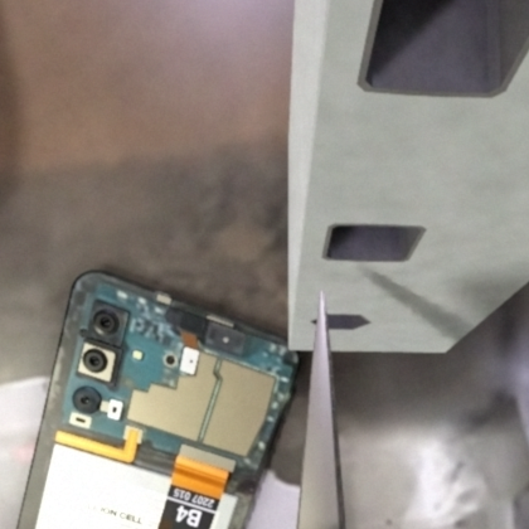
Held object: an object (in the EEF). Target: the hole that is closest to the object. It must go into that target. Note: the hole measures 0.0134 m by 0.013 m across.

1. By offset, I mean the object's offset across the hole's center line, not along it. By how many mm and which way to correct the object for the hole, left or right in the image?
7.8 mm right
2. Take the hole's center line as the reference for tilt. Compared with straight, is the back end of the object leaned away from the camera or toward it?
Away from the camera
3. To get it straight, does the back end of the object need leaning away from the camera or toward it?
Toward the camera
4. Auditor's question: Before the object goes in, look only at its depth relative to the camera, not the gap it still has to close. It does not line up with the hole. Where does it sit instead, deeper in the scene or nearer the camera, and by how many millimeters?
Deeper in the scene, 0.9 mm
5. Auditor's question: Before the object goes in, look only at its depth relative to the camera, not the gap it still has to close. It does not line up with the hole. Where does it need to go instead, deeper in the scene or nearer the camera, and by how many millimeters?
Nearer the camera, 0.9 mm
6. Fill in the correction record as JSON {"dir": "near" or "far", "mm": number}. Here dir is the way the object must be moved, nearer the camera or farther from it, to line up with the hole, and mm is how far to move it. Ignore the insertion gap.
{"dir": "near", "mm": 0.9}
